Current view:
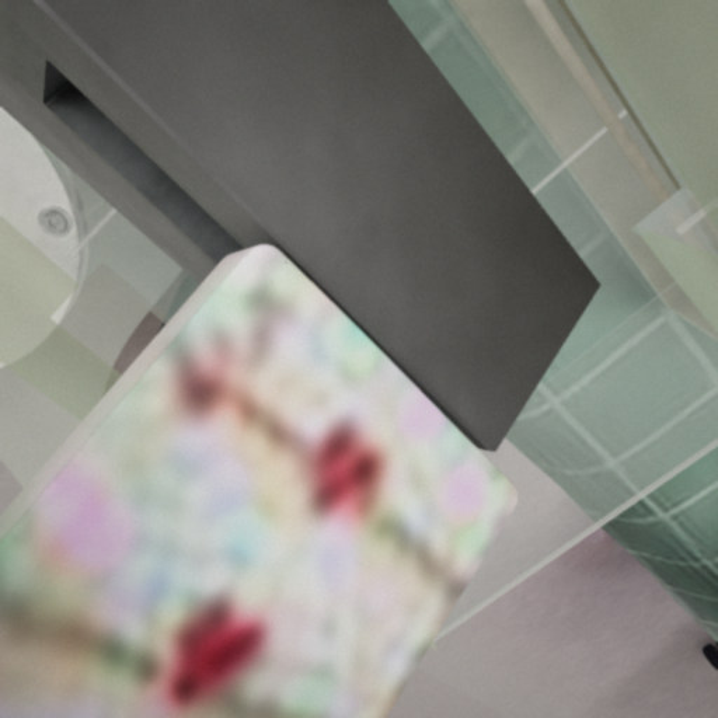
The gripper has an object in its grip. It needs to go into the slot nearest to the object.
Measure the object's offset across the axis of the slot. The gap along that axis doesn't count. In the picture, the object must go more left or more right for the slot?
More left
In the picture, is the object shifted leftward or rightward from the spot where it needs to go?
It's shifted rightward.
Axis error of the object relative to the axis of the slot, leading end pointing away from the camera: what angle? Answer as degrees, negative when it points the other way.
-1
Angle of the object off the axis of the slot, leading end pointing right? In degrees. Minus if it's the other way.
0
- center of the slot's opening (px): (220, 248)
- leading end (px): (390, 374)
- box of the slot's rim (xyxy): [43, 58, 381, 378]
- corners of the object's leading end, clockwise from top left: (237, 245), (266, 235), (524, 487), (475, 471)
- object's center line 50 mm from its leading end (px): (170, 677)
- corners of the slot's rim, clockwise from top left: (46, 58), (381, 378), (335, 372), (43, 103)
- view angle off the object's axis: 75 degrees
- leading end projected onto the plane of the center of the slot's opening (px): (392, 371)
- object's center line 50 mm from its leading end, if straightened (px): (169, 680)
